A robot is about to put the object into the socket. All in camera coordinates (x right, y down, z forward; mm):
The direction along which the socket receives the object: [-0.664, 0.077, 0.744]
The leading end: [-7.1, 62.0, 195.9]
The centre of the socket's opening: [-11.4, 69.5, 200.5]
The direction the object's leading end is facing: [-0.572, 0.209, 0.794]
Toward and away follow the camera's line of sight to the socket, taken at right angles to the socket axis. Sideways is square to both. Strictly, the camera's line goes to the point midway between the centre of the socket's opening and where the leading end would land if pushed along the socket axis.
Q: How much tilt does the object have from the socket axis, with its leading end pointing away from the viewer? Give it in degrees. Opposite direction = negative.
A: 8
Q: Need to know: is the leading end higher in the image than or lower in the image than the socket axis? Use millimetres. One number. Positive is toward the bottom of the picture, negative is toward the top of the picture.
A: -6.5
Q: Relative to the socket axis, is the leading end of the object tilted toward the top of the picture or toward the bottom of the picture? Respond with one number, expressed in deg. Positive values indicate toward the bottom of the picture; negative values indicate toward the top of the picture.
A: 5
